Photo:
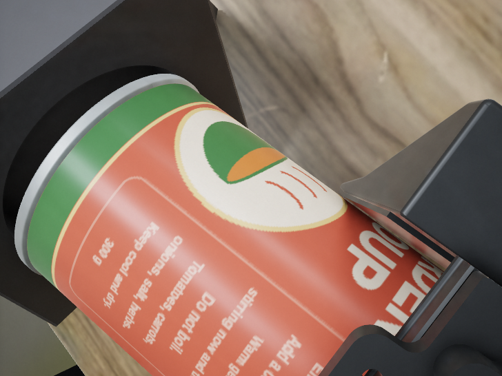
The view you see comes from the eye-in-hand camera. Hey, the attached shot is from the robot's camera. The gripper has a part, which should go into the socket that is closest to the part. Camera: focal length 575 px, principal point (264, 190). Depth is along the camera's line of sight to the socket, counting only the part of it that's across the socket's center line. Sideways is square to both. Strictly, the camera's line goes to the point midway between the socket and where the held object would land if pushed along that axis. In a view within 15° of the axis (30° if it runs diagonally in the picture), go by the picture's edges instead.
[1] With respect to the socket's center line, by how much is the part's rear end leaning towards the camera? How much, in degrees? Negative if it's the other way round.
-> -10
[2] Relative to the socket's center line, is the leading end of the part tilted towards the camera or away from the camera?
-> towards
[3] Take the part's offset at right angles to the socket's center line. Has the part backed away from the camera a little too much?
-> No
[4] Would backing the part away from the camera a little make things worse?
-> No
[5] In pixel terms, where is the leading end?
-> (116, 175)
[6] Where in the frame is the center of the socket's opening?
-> (112, 167)
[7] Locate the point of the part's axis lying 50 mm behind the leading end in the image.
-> (251, 286)
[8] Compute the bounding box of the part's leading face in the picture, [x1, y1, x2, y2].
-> [14, 72, 196, 269]
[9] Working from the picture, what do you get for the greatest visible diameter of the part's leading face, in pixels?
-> 244 px
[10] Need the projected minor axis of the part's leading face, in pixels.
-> 113 px
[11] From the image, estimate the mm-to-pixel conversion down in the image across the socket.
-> 3.3
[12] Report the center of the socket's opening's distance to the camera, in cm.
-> 18.0 cm
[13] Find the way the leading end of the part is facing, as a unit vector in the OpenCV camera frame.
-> [-0.77, -0.58, 0.25]
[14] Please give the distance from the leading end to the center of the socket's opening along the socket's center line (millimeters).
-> 9.1 mm
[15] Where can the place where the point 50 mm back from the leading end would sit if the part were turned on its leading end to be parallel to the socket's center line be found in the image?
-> (237, 288)
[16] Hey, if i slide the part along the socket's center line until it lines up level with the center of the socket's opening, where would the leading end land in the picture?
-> (97, 158)
